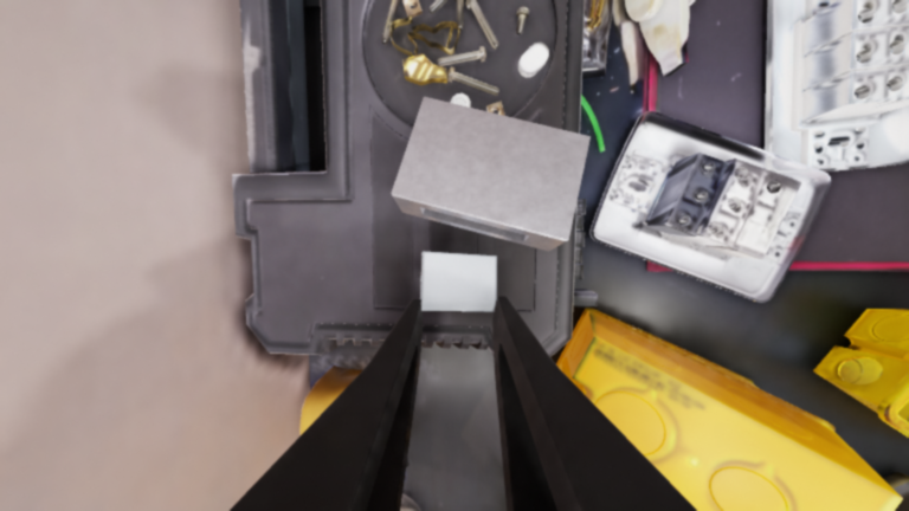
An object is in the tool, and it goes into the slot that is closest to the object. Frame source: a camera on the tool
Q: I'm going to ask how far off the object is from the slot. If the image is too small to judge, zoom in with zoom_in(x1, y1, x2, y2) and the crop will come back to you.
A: zoom_in(350, 100, 580, 330)
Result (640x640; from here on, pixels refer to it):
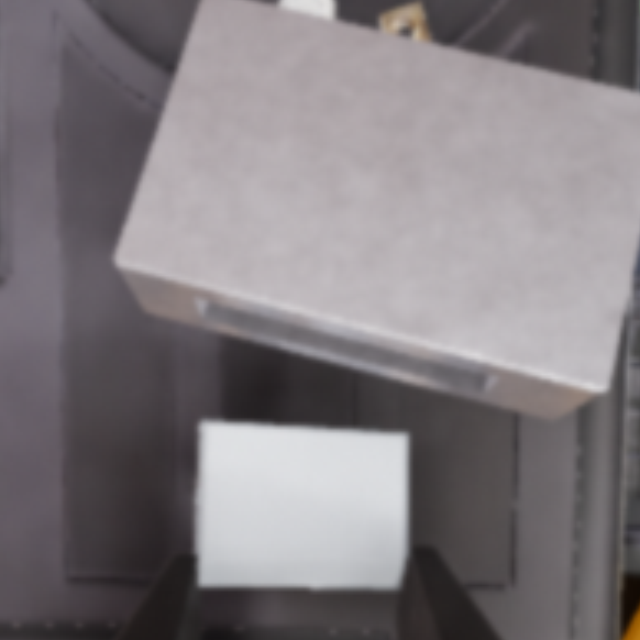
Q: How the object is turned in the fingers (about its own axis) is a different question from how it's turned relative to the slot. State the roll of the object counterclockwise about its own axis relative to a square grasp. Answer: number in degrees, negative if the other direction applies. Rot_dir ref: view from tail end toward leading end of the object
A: -13
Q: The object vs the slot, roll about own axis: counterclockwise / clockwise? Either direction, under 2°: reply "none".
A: Clockwise
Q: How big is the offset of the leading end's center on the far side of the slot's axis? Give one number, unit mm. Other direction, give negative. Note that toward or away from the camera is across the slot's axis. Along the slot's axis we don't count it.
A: 20.9
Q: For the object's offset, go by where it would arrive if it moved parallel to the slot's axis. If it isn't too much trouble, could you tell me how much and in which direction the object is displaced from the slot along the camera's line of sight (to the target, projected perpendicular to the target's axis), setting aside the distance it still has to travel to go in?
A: 20.9 mm away from the camera
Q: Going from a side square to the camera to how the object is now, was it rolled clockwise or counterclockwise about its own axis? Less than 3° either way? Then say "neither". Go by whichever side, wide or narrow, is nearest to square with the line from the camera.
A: Clockwise
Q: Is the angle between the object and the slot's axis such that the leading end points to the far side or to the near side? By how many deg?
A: Near side, 1°
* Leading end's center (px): (306, 428)
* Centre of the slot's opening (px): (343, 347)
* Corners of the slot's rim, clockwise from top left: (194, 297), (499, 378), (483, 393), (202, 318)
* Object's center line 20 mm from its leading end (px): (302, 584)
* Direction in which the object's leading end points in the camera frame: [0.03, -0.99, 0.14]
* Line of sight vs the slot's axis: 73°
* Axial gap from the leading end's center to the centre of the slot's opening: 5.7 mm
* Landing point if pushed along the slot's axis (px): (317, 387)
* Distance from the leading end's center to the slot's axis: 20.9 mm
